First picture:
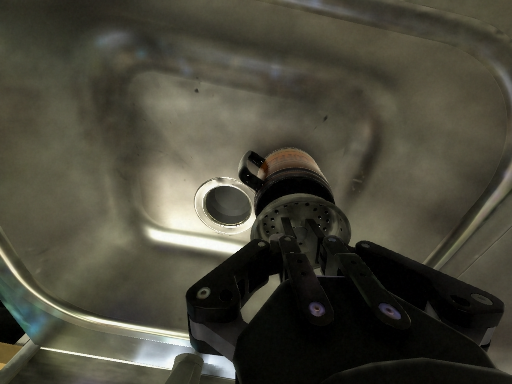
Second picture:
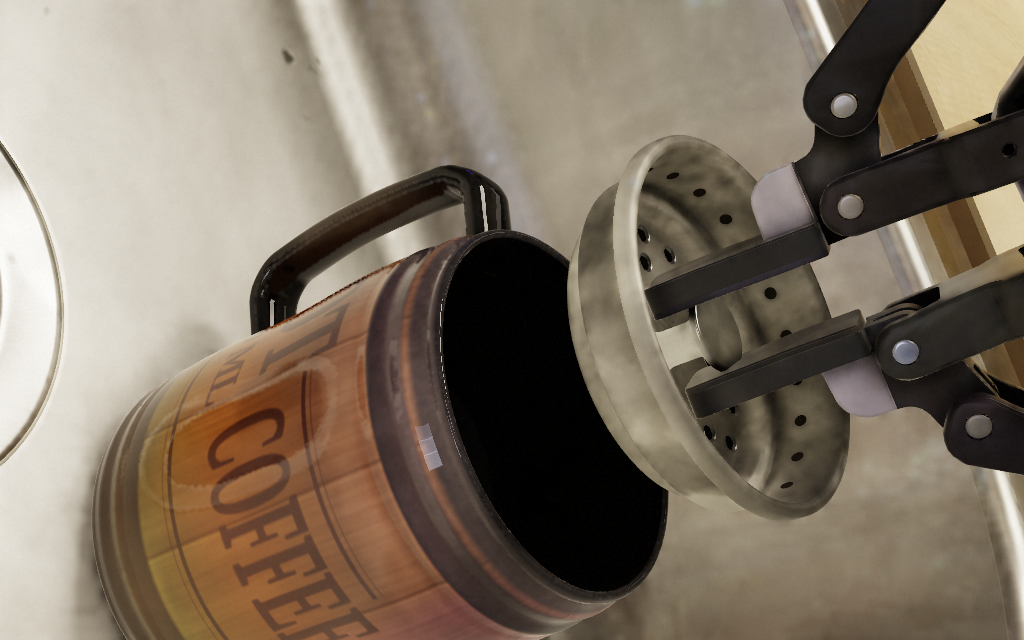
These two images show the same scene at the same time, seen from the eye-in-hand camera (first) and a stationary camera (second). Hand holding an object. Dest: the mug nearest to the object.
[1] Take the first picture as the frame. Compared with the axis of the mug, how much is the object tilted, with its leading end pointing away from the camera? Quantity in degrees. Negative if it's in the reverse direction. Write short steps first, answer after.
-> If it were straight, the object would be seen about 37° from end-on
It's seen about 41° from end-on
Its back end leans 41 - 37 = 4° further from the camera, so its leading end points nearer to the camera
=> -4

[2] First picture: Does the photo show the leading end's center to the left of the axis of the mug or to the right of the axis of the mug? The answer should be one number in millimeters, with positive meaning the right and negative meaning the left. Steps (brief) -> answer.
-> Leading end at (295, 221), mug at (294, 213)
Gap along the axis ≈ 22.5 mm
Pushed straight in, it lands at (292, 208)
Its miss has a component of 0.9 px to the left
Scale that way ≈ 0.96 px/mm
Offset = 0.9 / 0.96 = 0.9 mm
=> -0.9

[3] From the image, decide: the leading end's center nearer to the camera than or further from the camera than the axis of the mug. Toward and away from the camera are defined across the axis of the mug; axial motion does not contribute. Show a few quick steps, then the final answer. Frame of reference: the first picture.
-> The first picture: leading end at (295, 221), mug at (294, 213)
The second picture: leading end at (654, 355), mug at (563, 408)
Let g be the gap along the axis, d the offset away from the first picture's camera, and s the offset to the right in the first picture
s ≈ -1.0 mm
In the first picture it looks 7.7 mm out along the axis: 0.57 g + 0.82 d = 7.7
In the second picture it looks 22.2 mm out along the axis: 0.87 g - 0.46 d + 0.19 s = 22.2
Solving: g = 22.4 mm, d = -6.2 mm
=> Nearer
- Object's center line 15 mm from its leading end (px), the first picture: (297, 233)
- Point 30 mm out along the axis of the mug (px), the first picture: (298, 232)
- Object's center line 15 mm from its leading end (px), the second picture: (713, 332)
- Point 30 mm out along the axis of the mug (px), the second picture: (680, 361)
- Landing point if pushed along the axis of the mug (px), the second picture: (569, 390)

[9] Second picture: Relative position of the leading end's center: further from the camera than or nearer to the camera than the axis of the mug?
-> Further

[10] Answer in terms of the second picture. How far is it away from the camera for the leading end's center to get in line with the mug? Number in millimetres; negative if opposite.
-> -5.5
